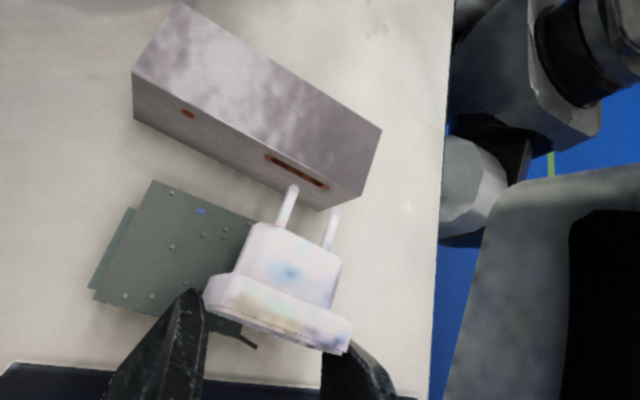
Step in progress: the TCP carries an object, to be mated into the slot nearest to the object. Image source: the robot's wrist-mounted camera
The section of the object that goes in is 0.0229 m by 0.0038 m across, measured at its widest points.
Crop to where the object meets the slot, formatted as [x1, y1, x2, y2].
[180, 100, 450, 370]
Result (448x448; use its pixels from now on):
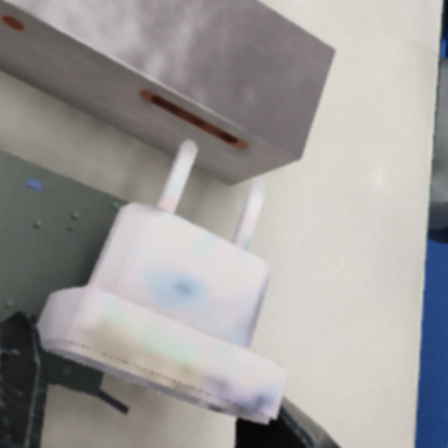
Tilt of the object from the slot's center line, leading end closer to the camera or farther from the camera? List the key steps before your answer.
If it were straight, the object would be seen about 69° from end-on
It's seen about 66° from end-on
Its tail end leans 69 - 66 = 3° closer to the camera, so its leading end points farther from the camera
Final answer: Farther
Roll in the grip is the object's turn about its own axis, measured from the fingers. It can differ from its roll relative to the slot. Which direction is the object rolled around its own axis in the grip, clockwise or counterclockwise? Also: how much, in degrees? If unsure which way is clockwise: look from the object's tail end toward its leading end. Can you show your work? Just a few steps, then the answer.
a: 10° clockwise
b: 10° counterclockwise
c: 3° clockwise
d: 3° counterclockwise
Across its leading end, its midline runs from x=183, y=137 to x=266, y=185
Square in the fingers, that would run from x=182, y=138 to x=268, y=184
So it's rolled about 3° clockwise
Final answer: c
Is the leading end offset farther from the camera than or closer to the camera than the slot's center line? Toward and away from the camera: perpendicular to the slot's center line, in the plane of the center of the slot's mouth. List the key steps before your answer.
Leading end at x=226, y=162, slot at x=194, y=120
Gap along the axis ≈ 9.3 mm
Pushed straight in, it lands at x=239, y=126
Its miss has a component of 11.2 px closer to the camera
Scale that way ≈ 1.76 px/mm
Offset = 11.2 / 1.76 = 6.4 mm
Final answer: Closer
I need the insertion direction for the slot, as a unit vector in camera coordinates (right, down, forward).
[0.32, -0.88, 0.35]
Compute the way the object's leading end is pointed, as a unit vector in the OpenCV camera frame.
[0.30, -0.86, 0.41]
